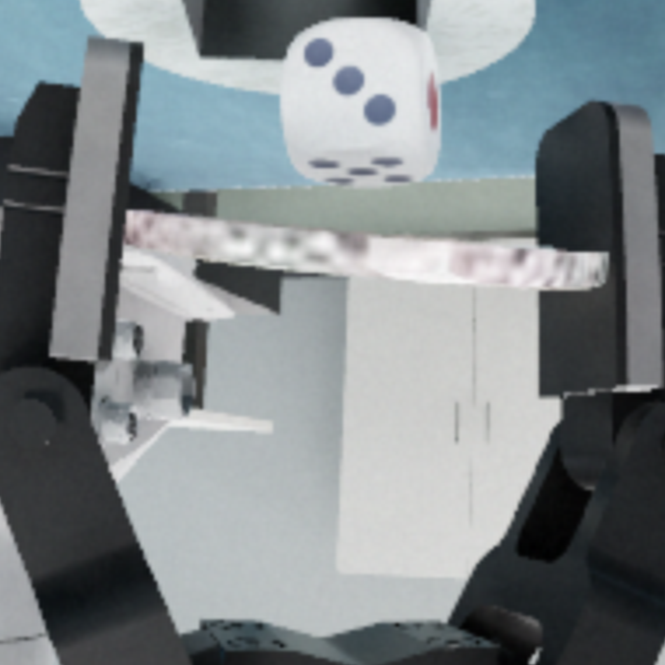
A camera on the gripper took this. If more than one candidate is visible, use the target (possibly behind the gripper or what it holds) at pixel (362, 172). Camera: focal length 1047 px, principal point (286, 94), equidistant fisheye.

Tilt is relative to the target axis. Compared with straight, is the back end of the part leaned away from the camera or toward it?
Away from the camera
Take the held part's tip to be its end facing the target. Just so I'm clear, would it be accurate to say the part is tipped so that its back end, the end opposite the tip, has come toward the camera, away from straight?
No
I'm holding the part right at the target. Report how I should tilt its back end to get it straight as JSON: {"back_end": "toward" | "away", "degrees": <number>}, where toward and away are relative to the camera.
{"back_end": "toward", "degrees": 13}
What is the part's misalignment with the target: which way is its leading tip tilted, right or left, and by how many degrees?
Right, 4 degrees
